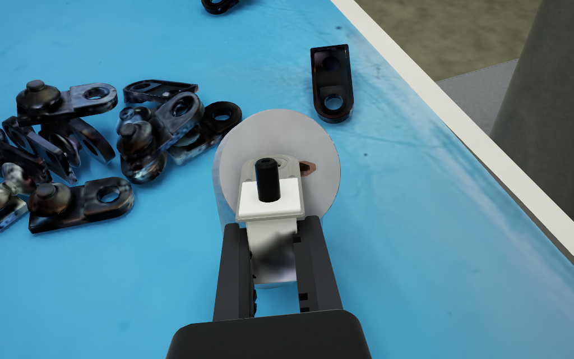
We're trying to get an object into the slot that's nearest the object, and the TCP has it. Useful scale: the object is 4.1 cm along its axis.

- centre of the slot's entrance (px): (281, 171)
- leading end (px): (270, 155)
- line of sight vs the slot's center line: 13.6 degrees
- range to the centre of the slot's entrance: 17.0 cm
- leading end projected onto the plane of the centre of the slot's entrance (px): (270, 155)
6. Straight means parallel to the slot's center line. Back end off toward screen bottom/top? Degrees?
Toward screen bottom, 25.3°
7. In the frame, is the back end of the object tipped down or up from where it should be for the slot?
down
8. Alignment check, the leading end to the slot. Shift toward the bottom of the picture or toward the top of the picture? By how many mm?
down, 4.9 mm
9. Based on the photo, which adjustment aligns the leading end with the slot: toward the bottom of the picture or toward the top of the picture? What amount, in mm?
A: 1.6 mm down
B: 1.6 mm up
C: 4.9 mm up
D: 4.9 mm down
D
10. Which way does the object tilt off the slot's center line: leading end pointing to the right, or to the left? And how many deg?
right, 11.5 degrees
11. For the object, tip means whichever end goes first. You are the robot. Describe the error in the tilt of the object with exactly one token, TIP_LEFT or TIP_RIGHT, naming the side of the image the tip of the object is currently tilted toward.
TIP_RIGHT
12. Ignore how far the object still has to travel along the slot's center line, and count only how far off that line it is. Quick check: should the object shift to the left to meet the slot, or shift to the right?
It should shift to the right.
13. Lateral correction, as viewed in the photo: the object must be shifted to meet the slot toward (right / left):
Right
